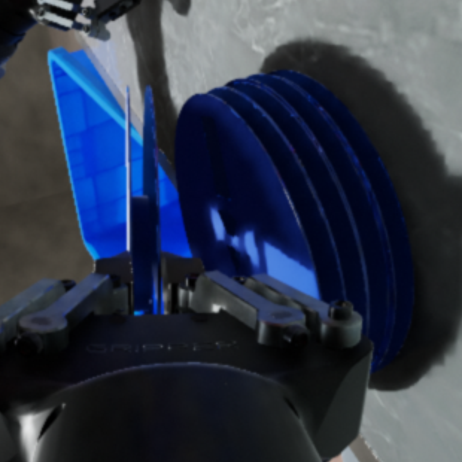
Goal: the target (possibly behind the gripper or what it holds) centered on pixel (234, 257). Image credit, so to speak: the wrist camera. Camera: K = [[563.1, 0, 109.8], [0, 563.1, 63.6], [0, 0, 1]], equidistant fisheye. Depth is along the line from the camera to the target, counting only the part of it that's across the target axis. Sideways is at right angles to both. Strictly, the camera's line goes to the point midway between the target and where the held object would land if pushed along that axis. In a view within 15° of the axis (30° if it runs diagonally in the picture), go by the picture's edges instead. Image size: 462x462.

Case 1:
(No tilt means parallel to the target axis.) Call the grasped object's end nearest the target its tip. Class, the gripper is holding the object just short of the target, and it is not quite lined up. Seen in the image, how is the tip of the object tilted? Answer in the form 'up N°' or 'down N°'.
down 16°
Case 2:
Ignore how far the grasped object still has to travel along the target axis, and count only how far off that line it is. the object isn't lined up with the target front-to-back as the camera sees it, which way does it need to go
forward, toward the camera
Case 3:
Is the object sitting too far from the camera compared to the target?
Yes
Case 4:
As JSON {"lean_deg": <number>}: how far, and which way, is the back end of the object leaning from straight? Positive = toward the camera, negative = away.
{"lean_deg": -7}
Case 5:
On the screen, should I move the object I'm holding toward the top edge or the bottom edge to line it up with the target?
bottom
